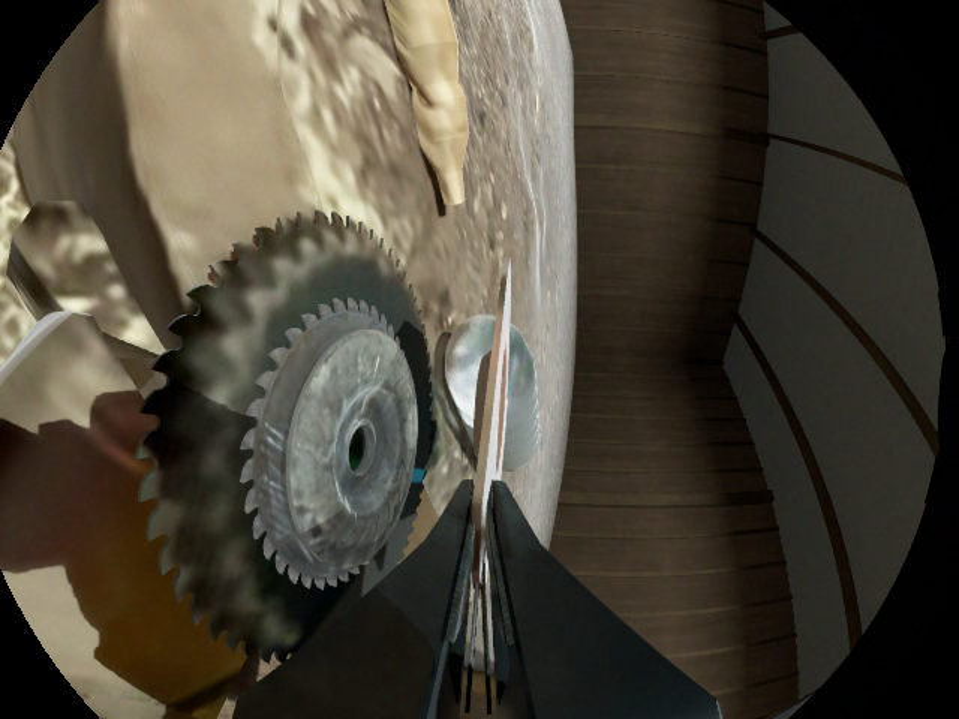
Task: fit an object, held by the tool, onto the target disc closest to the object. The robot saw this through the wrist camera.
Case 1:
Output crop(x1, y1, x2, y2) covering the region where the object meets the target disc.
crop(110, 170, 570, 630)
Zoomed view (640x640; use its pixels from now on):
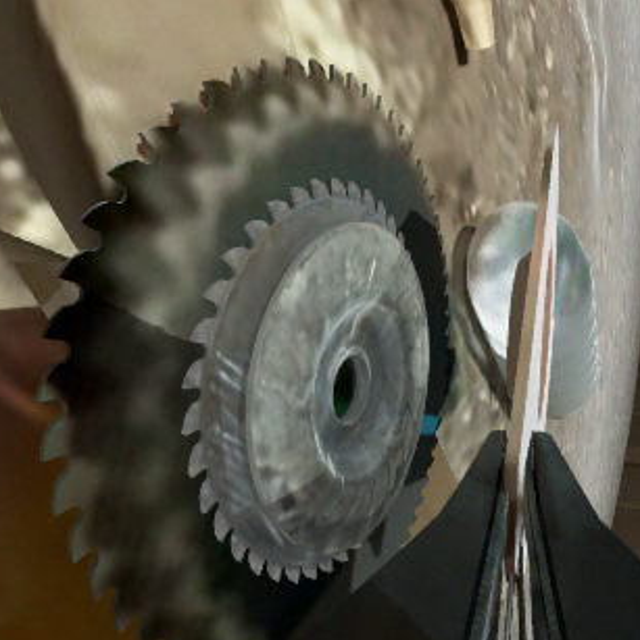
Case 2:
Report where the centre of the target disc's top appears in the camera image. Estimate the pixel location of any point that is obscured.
[365, 382]
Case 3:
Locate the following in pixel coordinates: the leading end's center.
[515, 329]
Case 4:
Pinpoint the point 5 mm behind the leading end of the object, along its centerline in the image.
[534, 330]
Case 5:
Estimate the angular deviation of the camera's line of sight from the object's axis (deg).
84 deg
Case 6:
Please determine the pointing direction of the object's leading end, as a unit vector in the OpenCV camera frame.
[-0.99, -0.06, 0.11]
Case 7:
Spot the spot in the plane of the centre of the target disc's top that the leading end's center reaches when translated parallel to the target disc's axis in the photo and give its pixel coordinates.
[394, 319]
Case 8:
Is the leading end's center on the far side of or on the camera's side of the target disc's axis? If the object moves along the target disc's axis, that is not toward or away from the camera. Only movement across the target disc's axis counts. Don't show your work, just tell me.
far side
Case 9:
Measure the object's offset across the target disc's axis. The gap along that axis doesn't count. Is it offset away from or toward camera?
Away
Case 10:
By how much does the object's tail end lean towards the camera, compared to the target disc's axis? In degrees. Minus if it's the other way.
-7
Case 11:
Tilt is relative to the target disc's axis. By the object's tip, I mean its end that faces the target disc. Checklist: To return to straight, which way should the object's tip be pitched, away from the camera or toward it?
The tip should be pitched 7° away from the camera.
